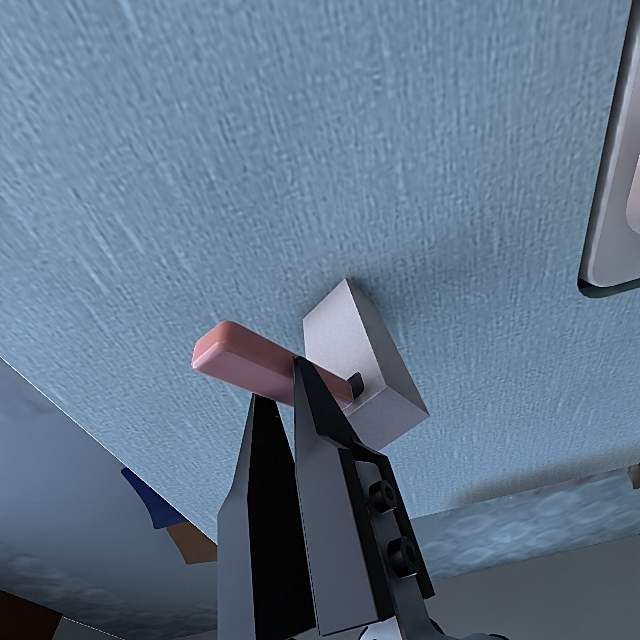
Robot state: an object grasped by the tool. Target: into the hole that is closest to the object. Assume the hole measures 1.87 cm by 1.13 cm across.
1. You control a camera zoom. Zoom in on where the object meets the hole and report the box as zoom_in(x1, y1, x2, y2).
zoom_in(160, 280, 400, 520)
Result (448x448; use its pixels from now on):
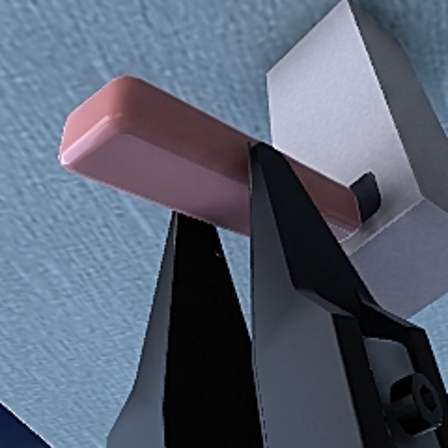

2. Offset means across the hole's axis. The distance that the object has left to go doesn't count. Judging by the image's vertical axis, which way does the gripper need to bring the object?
Up

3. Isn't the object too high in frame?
No

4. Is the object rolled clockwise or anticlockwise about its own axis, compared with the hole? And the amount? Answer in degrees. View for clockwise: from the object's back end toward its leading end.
Clockwise, 11°

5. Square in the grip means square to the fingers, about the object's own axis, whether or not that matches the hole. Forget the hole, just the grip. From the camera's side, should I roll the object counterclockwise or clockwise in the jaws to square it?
counterclockwise

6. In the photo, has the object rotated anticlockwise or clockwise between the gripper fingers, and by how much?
It has rotated 7° clockwise between the fingers.

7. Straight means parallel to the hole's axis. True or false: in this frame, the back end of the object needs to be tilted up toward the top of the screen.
True

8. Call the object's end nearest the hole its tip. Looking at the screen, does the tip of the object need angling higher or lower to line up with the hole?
Lower

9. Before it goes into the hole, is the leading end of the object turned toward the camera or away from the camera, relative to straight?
away

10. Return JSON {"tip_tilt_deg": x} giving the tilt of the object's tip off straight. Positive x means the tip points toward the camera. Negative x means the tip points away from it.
{"tip_tilt_deg": -12}

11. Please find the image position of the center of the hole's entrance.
(345, 212)

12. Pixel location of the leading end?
(332, 226)

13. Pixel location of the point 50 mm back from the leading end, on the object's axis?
(129, 135)

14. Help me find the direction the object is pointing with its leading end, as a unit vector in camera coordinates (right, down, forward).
[0.65, 0.44, 0.62]

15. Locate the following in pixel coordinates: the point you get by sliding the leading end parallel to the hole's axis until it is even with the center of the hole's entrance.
(337, 229)
